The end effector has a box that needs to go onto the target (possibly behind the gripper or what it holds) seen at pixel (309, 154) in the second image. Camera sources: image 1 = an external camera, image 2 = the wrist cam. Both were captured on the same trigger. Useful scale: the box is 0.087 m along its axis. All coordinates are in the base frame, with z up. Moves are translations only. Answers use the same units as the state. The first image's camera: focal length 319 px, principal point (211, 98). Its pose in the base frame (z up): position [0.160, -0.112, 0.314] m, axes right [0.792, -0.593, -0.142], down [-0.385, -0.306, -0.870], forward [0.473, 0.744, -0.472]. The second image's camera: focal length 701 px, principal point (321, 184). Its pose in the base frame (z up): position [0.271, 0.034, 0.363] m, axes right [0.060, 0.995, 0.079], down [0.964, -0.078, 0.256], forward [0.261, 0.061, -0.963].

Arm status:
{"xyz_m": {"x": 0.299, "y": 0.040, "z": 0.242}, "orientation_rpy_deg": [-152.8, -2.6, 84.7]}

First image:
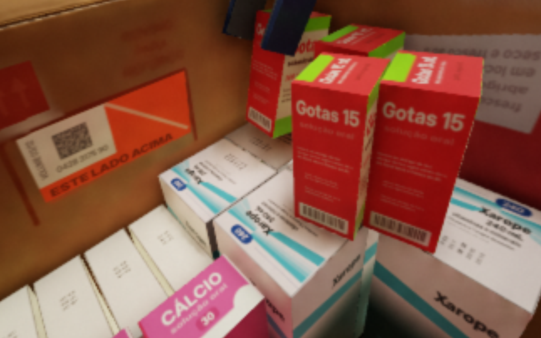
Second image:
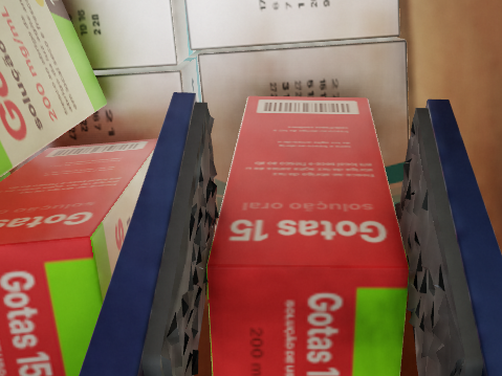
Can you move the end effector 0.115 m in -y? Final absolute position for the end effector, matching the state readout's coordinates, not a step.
{"x": 0.299, "y": -0.075, "z": 0.242}
